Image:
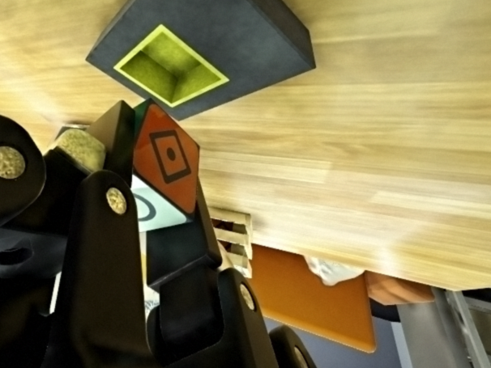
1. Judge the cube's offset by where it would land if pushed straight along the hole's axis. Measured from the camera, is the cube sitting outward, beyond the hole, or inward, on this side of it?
Outward
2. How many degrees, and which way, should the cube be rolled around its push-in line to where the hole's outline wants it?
6° counterclockwise.
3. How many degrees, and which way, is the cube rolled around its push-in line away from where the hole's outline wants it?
6° clockwise.
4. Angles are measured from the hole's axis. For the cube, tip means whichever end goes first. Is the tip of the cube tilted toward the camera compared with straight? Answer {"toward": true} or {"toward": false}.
{"toward": false}
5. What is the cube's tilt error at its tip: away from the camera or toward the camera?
The tip is off by 16° away from the camera.
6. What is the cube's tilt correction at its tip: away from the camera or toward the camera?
The tip needs 16° toward the camera.
